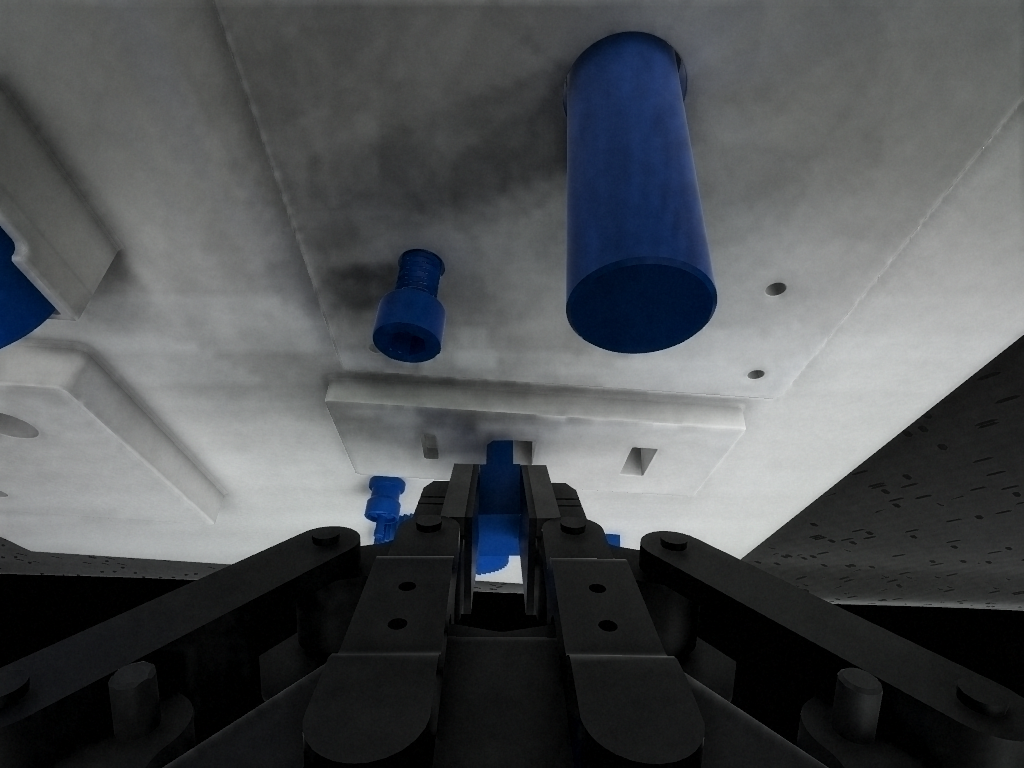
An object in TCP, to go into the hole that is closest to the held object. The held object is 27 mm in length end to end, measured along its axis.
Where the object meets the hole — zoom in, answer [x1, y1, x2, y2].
[390, 370, 610, 590]
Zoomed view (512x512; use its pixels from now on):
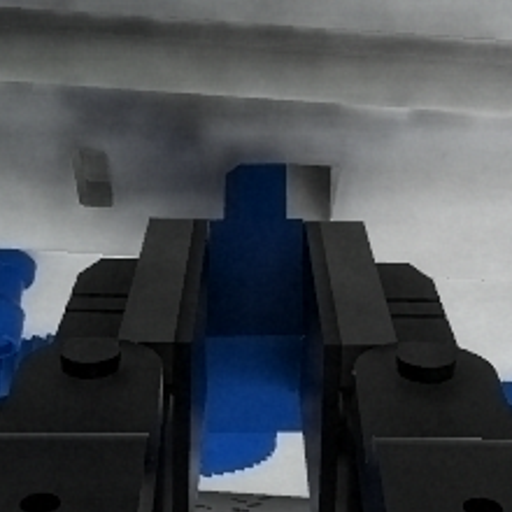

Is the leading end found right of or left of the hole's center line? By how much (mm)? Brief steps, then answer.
Leading end at (256, 205), hole at (297, 197)
Gap along the axis ≈ 3.0 mm
Pushed straight in, it lands at (257, 184)
Its miss has a component of 40.2 px left
Scale that way ≈ 7.58 px/mm
Offset = 40.2 / 7.58 = 5.3 mm
Answer: 5.3 mm left

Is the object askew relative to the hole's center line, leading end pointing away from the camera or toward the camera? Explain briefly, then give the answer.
If it were straight, the object would be seen about 64° from end-on
It's seen about 52° from end-on
Its tail end leans 64 - 52 = 12° toward the camera, so its leading end points away from the camera
Answer: Away

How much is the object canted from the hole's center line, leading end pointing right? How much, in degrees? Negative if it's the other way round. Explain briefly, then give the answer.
Leading end at (256, 205)
20 mm back along its center line: (255, 337)
If it were straight, that would be at (245, 353)
The difference has a component of 9.1 px right
At about 8.27 px/mm, that's 9.1 / 8.27 = 1.1 mm
Its tail end leans asin(1.1 / 20) = 3° that way, so its leading end points left
Answer: -3

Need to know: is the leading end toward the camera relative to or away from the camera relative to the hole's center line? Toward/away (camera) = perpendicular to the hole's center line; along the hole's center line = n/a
Toward
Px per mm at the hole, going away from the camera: 3.3
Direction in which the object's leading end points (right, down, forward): [-0.01, -0.70, 0.71]
